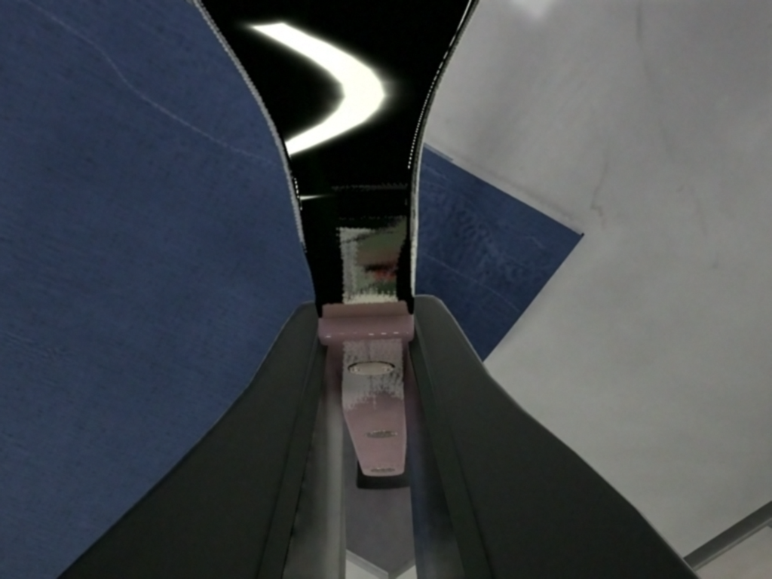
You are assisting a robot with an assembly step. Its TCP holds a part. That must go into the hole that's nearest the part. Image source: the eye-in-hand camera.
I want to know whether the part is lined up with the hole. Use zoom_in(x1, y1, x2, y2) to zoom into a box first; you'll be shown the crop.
zoom_in(340, 400, 470, 530)
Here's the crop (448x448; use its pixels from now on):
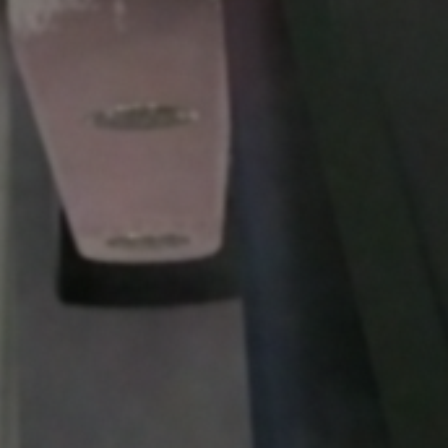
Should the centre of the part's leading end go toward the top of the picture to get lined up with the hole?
no
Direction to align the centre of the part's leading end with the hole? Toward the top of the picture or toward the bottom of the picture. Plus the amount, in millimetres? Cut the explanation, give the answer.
down, 1 mm
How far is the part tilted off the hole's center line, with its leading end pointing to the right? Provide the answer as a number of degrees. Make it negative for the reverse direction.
+1
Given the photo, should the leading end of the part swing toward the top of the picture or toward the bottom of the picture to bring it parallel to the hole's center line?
down
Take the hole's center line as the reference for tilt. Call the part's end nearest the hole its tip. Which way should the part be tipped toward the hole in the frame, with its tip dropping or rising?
dropping
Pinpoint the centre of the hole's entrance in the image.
(152, 228)
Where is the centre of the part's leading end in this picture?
(149, 216)
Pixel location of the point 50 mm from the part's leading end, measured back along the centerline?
(133, 83)
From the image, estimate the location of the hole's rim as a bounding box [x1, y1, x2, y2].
[52, 148, 255, 311]
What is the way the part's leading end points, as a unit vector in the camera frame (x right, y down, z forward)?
[0.02, 0.40, 0.92]
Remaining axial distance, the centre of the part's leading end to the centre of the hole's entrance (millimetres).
Can't tell exactly from nearly end-on: probably 0 to 13 mm. A look from the side would help.
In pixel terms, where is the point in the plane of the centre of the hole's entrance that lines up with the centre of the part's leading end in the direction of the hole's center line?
(149, 219)
